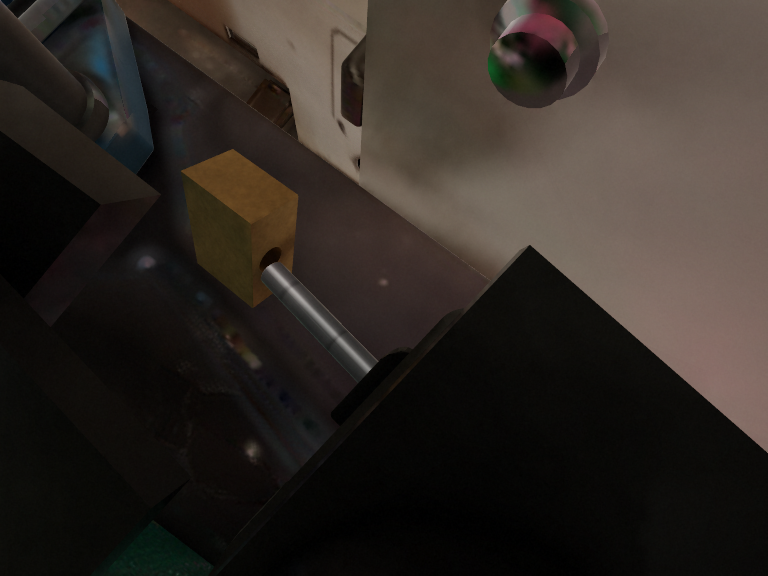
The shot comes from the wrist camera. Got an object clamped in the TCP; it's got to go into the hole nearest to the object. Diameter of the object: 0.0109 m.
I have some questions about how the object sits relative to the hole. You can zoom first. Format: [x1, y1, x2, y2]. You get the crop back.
[230, 210, 370, 350]
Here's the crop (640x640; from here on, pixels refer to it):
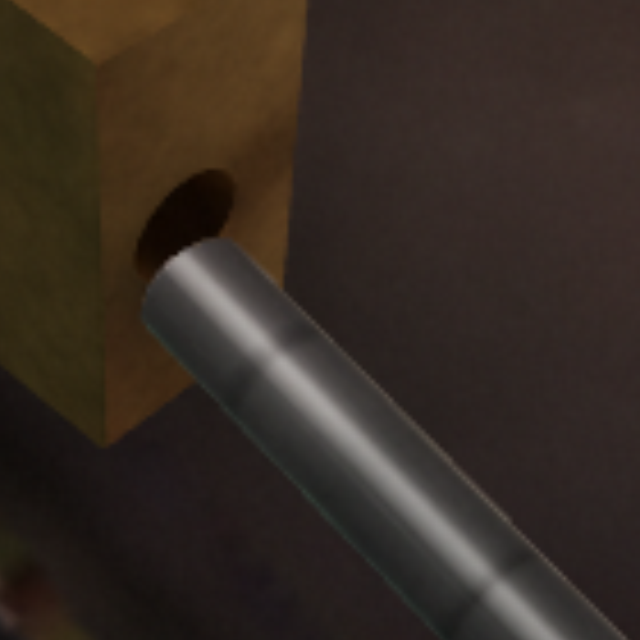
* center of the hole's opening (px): [186, 225]
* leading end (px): [186, 279]
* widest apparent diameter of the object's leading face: 124 px
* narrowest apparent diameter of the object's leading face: 56 px
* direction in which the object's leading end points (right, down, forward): [-0.70, -0.67, 0.24]
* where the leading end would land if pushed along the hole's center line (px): [164, 262]
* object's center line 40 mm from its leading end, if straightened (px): [525, 542]
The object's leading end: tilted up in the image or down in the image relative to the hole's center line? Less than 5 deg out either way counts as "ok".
up
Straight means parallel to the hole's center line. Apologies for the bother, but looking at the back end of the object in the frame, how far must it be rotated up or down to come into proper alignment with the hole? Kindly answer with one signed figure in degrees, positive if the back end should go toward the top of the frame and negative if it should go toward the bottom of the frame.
+7°
